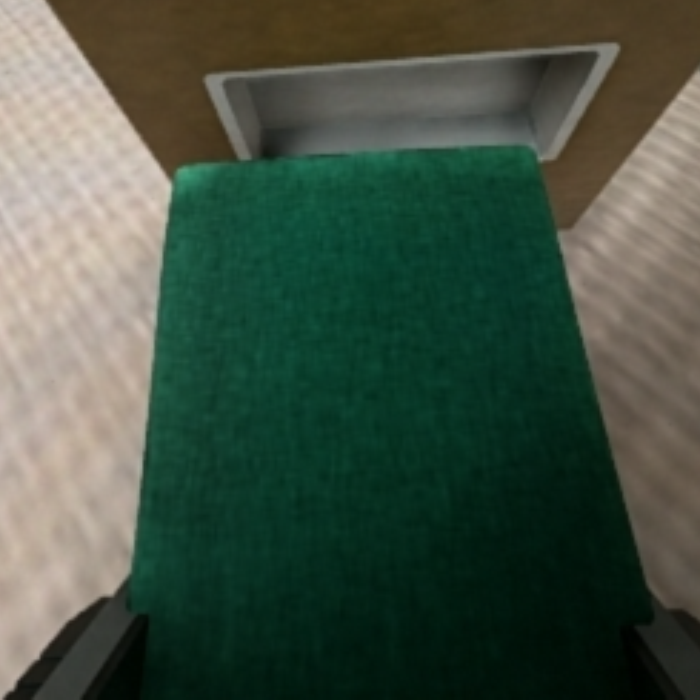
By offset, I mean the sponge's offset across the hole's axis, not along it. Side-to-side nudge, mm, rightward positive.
11.7 mm

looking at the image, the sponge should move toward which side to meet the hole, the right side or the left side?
the right side

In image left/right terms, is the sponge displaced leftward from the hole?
Yes

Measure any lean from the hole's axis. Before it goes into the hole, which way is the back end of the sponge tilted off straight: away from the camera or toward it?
The back end is tilted 6° away from the camera.

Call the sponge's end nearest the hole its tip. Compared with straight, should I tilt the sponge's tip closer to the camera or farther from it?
Farther from the camera.

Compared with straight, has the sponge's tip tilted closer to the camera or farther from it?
Closer to the camera.

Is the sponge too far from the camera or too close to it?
Too far from the camera, by 4.0 mm.
